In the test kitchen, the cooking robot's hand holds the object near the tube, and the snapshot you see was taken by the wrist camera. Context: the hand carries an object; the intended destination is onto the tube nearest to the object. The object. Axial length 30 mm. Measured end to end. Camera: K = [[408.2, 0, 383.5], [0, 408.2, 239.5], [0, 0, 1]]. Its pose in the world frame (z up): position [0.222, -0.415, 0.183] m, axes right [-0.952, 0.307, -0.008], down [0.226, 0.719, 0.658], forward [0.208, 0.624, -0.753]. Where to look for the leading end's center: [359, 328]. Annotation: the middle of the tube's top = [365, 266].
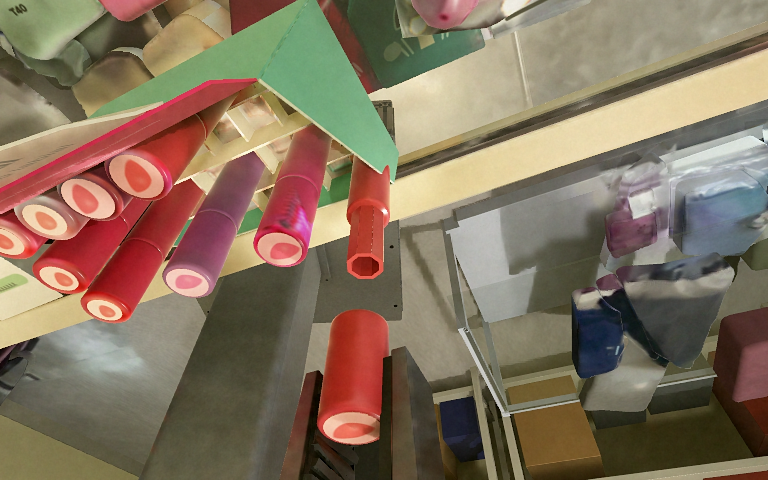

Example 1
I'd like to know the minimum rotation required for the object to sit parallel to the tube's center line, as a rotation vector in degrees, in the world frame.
[-4, 1, 0]
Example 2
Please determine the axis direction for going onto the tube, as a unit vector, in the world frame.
[0.00, 0.00, -1.00]
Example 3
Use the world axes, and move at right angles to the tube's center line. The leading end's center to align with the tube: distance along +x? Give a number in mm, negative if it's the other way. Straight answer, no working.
-0.6
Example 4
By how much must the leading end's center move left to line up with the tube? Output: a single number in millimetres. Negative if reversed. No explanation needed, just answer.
-0.5
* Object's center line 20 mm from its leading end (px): [355, 389]
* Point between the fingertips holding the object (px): [369, 384]
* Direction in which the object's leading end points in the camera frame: [0.01, -0.60, 0.80]
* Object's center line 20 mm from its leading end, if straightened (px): [355, 392]
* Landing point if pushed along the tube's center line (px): [363, 267]
